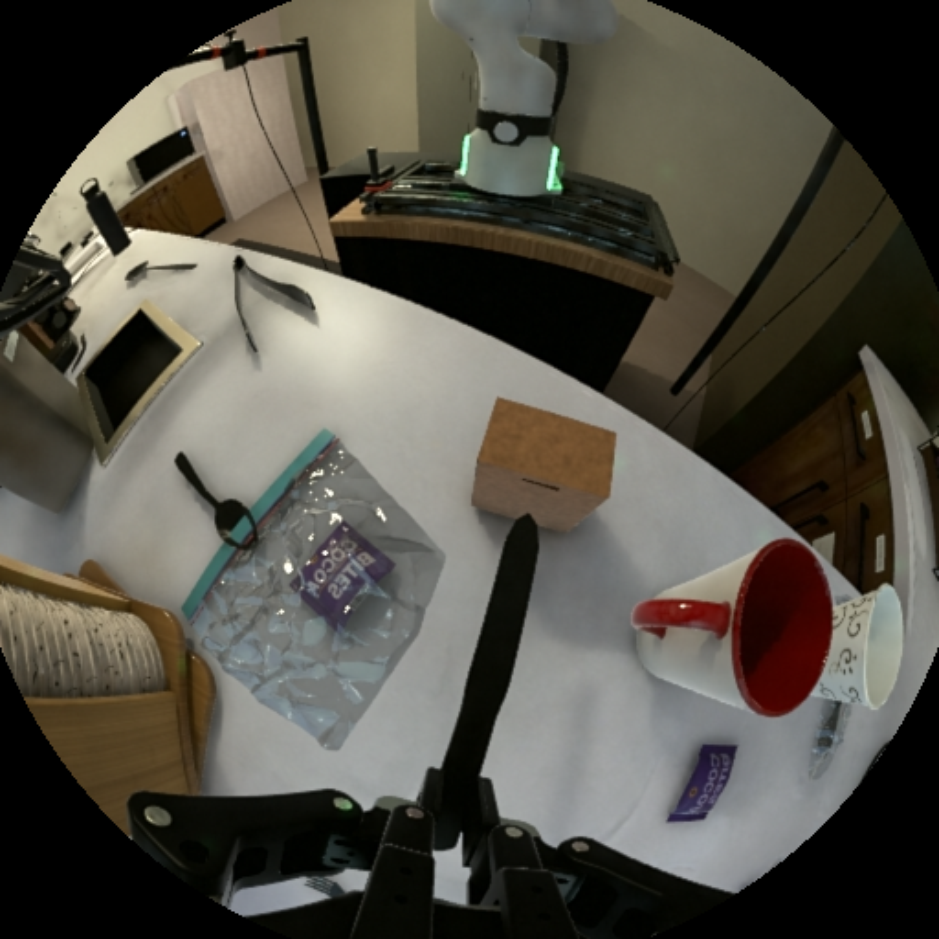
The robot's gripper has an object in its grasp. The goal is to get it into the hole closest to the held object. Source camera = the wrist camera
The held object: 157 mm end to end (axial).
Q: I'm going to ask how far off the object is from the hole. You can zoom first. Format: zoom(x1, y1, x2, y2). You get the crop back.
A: zoom(410, 410, 640, 640)
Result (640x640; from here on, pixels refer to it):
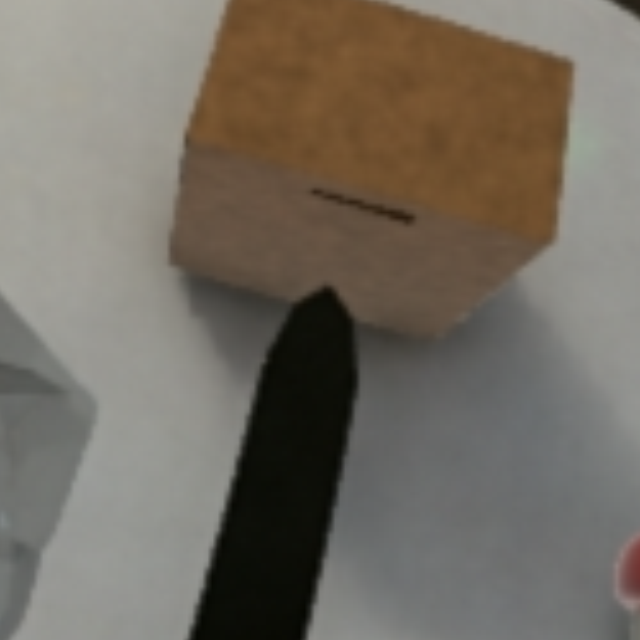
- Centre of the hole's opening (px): x=361, y=206
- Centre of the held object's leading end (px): x=329, y=285
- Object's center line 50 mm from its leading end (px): x=259, y=580
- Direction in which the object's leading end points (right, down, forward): [0.27, -0.81, 0.53]
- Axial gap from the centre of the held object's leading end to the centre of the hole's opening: 18.3 mm
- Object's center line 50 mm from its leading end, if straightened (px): x=249, y=582
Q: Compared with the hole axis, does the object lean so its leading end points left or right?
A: Left
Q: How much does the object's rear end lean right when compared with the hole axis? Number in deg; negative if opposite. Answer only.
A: +2
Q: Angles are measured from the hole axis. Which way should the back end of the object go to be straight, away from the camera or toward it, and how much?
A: Away from the camera, 8 degrees.
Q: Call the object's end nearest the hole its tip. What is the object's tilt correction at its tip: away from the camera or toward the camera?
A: The tip needs 8° toward the camera.
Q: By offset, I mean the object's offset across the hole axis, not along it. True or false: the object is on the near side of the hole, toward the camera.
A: True
